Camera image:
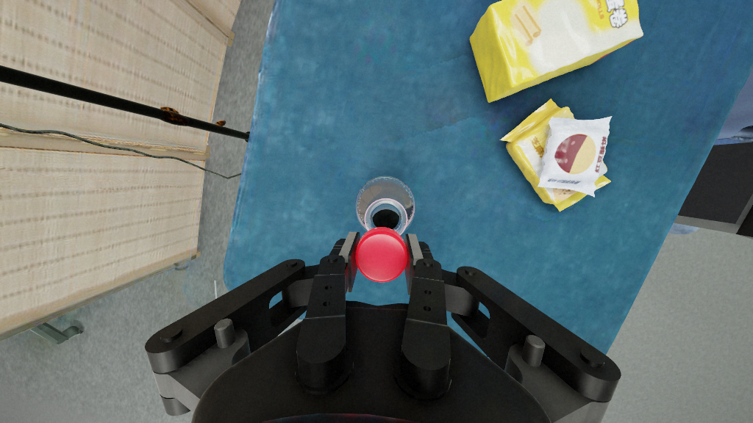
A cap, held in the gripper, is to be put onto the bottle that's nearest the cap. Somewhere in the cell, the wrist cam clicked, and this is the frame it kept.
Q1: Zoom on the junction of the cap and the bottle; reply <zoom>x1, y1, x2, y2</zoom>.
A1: <zoom>340, 180, 450, 290</zoom>
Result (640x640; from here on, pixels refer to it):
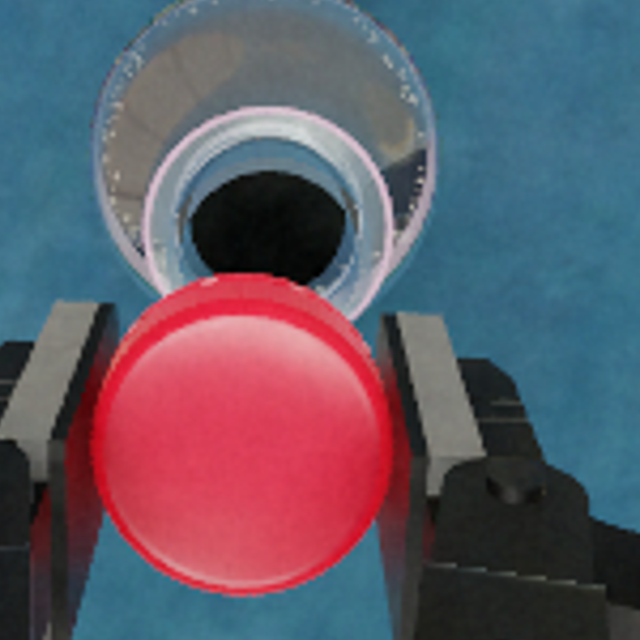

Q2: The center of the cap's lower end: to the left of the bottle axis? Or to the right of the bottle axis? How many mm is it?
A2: 3.0 mm left

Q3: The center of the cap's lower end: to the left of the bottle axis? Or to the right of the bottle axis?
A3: Left

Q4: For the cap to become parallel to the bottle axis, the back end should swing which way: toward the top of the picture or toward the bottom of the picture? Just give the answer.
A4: Down

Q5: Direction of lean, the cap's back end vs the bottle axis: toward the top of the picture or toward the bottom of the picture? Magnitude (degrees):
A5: 6° up

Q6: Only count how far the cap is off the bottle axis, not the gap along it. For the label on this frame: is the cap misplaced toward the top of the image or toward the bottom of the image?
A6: Bottom

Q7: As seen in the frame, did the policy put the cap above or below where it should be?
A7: Below

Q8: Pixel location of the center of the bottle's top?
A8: [269, 259]

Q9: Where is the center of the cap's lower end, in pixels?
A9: [242, 412]

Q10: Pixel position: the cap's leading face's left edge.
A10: [102, 411]

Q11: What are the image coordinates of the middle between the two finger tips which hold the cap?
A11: [243, 409]

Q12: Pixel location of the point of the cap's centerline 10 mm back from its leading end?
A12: [242, 434]

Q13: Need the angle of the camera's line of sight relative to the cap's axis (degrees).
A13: 13

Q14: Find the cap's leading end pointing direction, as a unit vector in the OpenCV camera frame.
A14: [0.03, -0.06, 1.00]

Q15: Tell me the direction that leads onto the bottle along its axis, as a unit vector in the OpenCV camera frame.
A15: [0.03, -0.17, 0.99]

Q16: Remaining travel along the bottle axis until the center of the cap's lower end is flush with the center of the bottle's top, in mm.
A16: Can't tell exactly from nearly end-on: about 8 to 25 mm. A look from the side would help.

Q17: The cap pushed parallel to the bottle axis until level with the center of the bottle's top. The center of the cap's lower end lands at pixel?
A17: [244, 363]

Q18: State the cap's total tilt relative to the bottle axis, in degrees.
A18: 6
